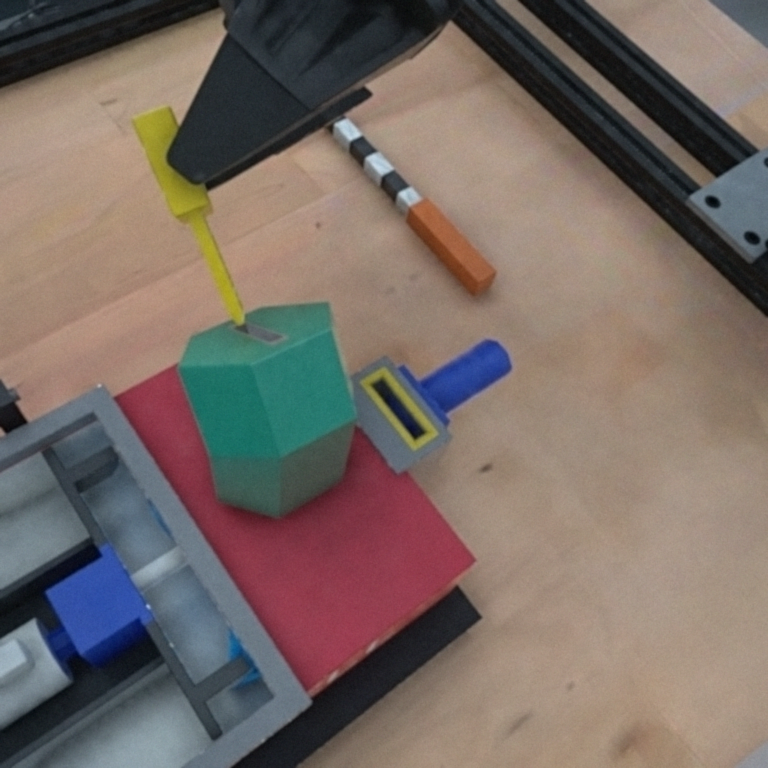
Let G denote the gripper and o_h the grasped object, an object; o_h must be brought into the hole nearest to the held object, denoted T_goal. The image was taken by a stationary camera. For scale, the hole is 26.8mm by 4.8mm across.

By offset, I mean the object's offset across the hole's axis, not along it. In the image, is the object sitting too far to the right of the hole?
No

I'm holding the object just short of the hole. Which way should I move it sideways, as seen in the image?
Right.

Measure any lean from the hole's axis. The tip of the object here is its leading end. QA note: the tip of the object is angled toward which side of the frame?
Right

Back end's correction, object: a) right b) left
a

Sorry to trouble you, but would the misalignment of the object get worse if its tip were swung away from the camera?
No

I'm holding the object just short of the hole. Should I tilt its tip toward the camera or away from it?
Away from the camera.

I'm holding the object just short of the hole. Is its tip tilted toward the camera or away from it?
Toward the camera.
